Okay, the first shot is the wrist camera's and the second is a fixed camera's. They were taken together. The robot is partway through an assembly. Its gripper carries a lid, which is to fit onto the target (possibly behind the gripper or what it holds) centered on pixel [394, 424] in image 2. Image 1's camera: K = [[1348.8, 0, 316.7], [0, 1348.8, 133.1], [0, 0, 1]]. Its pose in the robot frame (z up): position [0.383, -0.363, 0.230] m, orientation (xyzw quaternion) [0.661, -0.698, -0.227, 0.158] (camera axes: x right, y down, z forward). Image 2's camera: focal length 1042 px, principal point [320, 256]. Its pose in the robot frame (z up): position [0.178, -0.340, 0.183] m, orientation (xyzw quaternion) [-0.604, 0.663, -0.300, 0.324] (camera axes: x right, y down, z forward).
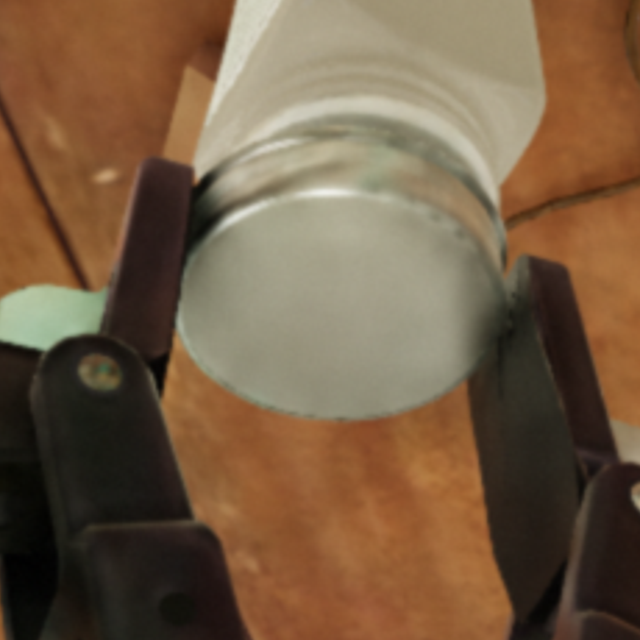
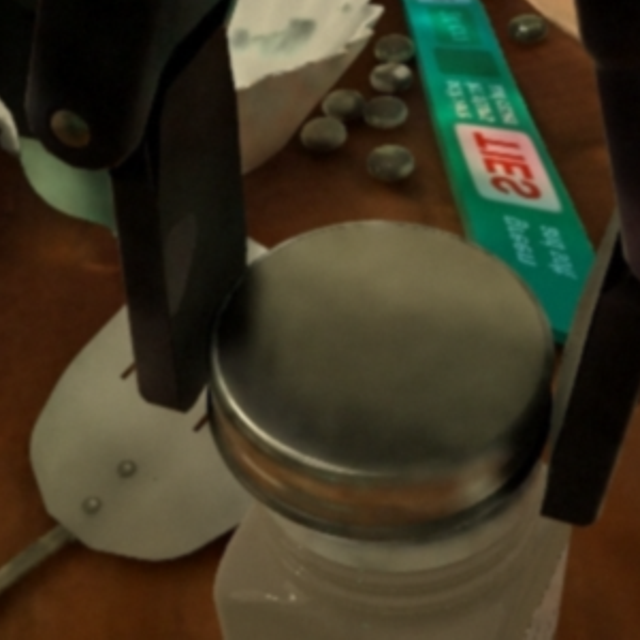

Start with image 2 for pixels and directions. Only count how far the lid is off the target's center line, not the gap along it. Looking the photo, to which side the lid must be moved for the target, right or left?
Right
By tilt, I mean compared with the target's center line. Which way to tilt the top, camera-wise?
Away from the camera.
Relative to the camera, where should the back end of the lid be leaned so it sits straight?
Away from the camera
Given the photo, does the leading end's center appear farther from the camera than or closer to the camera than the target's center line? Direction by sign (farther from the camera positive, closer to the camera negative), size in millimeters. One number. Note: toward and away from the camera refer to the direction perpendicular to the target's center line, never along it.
0.5
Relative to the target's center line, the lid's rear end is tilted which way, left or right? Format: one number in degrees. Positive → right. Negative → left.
2.7
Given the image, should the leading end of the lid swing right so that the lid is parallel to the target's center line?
yes
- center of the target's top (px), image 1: [355, 232]
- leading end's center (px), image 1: [338, 254]
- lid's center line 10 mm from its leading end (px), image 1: [337, 308]
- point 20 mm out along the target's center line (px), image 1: [346, 326]
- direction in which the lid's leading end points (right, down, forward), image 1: [0.03, -0.62, 0.79]
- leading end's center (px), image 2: [378, 391]
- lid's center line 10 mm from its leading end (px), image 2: [379, 340]
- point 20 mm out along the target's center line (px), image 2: [390, 311]
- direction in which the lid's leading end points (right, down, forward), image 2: [0.02, 0.72, 0.70]
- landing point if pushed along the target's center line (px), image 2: [379, 422]
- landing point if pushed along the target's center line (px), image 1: [341, 229]
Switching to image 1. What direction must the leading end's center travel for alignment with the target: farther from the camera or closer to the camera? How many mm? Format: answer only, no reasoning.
farther, 0.4 mm
